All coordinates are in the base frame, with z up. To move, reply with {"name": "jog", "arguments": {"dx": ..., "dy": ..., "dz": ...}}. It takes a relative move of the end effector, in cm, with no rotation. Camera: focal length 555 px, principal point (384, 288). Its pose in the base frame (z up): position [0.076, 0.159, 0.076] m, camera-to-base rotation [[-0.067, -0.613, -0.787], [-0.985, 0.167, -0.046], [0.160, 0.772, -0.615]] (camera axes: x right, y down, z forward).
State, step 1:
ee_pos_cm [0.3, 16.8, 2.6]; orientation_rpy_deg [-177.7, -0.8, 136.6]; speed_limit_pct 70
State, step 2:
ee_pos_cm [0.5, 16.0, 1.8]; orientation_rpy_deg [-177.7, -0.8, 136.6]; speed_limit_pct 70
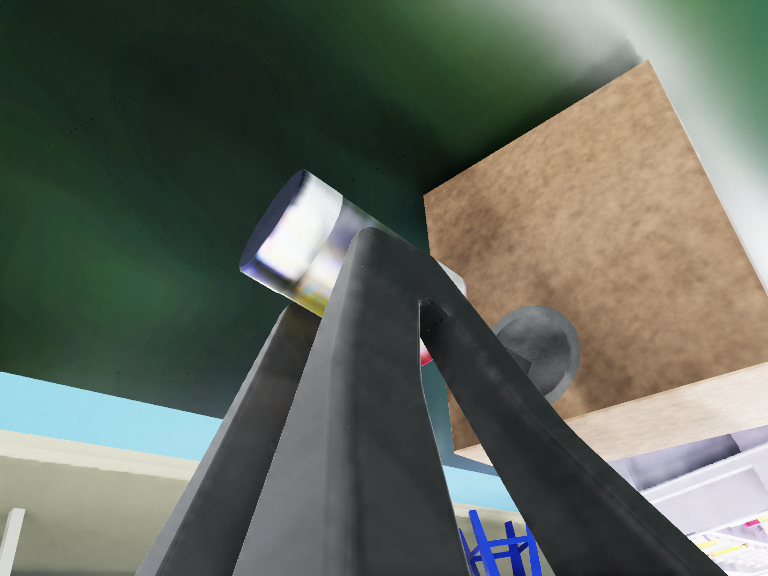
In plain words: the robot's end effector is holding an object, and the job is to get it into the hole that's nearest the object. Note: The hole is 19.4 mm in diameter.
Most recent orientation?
[-177.7, -0.8, 136.6]

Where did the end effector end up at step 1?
[0.3, 16.8, 2.6]

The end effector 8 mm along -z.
{"name": "jog", "arguments": {"dx": 0.0, "dy": 0.0, "dz": -0.8}}
